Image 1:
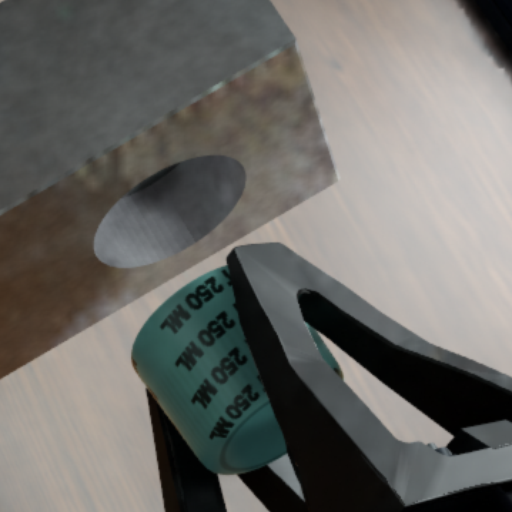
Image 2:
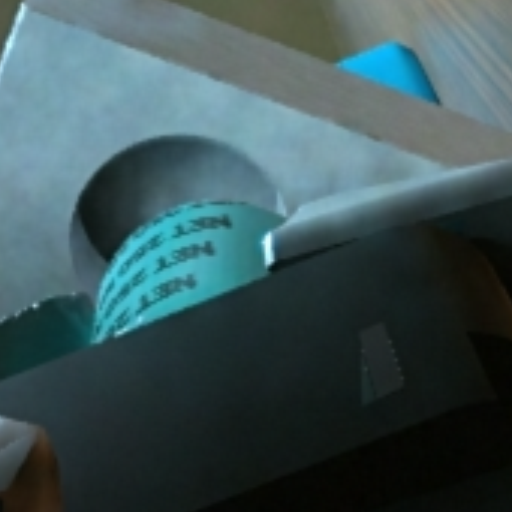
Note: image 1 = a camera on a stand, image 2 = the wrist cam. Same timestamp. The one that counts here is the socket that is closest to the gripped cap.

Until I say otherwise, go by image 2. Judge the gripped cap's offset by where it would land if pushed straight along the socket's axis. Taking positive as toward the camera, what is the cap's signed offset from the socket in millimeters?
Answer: -1.0 mm

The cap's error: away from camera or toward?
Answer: Away from the camera.

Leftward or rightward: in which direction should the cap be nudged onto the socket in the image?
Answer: Leftward

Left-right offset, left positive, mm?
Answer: -5.3 mm

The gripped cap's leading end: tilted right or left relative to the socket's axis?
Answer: Right

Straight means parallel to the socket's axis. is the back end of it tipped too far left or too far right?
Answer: left
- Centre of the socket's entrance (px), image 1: x=170, y=212
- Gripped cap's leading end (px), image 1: x=201, y=315
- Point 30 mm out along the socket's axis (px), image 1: x=242, y=330
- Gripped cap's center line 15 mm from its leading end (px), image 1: x=242, y=373
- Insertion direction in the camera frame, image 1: [-0.47, -0.75, 0.47]
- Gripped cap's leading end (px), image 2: x=221, y=310
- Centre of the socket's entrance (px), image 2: x=179, y=238
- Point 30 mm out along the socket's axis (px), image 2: x=183, y=336
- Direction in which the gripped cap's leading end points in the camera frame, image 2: [0.02, -0.21, 0.98]
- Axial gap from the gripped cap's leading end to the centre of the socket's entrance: 22.1 mm
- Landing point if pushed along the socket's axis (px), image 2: x=214, y=241
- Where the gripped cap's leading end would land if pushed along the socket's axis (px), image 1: x=149, y=228

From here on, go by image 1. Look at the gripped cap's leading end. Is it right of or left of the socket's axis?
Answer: Left
